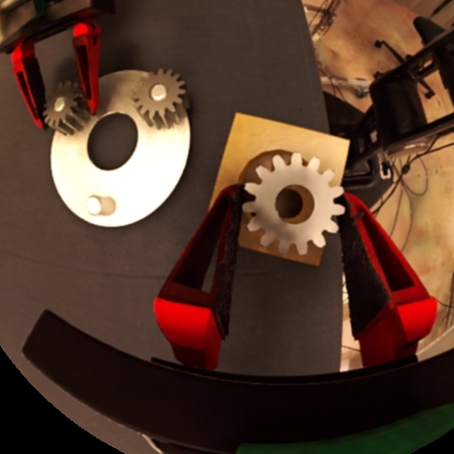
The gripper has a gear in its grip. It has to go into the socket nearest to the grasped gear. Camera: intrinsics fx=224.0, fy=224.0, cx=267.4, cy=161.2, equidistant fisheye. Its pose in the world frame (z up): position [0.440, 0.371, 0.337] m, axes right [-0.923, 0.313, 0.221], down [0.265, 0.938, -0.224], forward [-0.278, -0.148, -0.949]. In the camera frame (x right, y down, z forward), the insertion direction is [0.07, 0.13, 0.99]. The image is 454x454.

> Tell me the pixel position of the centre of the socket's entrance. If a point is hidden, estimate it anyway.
[277, 190]
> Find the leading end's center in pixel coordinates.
[288, 203]
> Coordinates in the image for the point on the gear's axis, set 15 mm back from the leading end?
[291, 204]
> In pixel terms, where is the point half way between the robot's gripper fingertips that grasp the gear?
[290, 200]
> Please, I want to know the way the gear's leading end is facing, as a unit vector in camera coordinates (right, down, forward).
[-0.02, 0.18, 0.98]
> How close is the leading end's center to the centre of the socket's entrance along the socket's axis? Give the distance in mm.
Can't tell exactly from nearly end-on: roughly 0 to 9 mm. A look from the side would settle it.
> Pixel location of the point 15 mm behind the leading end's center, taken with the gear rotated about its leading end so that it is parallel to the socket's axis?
[288, 205]
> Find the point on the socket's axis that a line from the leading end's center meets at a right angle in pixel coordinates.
[277, 190]
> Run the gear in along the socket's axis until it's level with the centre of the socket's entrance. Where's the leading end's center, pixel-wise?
[288, 203]
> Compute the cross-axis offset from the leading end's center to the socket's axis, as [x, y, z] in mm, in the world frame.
[2.9, -8.4, -0.9]
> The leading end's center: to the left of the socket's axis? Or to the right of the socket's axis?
Right
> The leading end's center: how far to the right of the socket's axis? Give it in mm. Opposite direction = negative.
5.5
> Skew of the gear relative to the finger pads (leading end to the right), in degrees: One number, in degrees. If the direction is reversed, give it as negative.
-0.5
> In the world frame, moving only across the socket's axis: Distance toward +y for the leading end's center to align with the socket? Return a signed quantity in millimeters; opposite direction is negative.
-8.4
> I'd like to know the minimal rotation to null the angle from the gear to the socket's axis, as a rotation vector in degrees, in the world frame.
[-1, 6, 0]
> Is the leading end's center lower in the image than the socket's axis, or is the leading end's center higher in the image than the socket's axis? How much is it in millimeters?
Lower, 7.0 mm
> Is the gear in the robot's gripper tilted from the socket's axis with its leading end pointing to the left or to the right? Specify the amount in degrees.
Left, 5.3°
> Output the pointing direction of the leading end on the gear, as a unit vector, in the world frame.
[-0.21, 0.01, -0.98]
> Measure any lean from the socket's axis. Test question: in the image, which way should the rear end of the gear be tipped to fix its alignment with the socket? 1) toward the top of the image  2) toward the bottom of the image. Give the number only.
2
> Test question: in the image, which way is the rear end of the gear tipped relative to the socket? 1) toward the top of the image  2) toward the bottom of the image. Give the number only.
1
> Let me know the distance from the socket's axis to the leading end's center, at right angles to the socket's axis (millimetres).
8.9 mm
